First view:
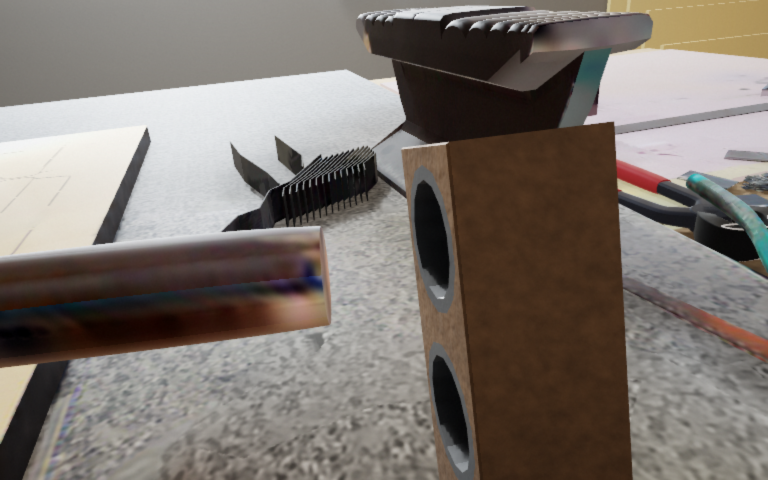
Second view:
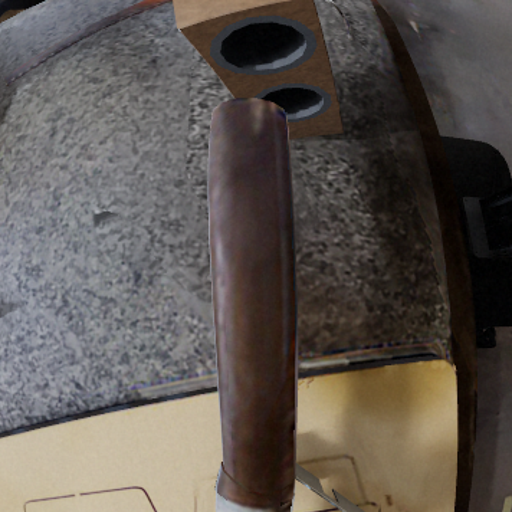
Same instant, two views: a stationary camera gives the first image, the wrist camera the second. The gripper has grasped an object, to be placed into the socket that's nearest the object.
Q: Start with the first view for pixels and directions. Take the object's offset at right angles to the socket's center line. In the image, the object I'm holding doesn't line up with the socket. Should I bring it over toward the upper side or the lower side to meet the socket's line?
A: upper

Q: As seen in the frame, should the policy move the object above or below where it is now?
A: Above

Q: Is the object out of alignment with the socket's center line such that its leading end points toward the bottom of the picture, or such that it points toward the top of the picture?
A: Down

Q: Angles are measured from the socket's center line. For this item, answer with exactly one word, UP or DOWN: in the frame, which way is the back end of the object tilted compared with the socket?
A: UP

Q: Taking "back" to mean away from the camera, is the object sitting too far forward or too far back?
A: too far back

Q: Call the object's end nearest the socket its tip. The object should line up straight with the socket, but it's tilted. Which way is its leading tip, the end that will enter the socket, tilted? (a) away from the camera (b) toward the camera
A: b
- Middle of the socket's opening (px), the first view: (430, 239)
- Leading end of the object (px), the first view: (327, 275)
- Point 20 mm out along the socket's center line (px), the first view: (349, 252)
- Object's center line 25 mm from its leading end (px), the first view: (229, 285)
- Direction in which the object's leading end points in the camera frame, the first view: [0.99, -0.10, 0.07]
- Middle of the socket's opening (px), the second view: (263, 47)
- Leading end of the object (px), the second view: (248, 115)
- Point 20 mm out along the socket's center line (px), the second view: (273, 87)
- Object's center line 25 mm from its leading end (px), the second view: (250, 174)
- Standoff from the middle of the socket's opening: 25 mm
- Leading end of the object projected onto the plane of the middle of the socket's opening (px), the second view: (238, 64)
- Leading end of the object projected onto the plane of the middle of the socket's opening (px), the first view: (421, 260)

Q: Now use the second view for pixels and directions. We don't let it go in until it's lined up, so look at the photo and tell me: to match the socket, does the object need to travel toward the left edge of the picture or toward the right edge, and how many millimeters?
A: Toward the right edge, 10 mm

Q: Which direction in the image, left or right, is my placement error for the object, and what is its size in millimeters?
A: Left, 10 mm

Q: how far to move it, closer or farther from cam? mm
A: closer, 9 mm
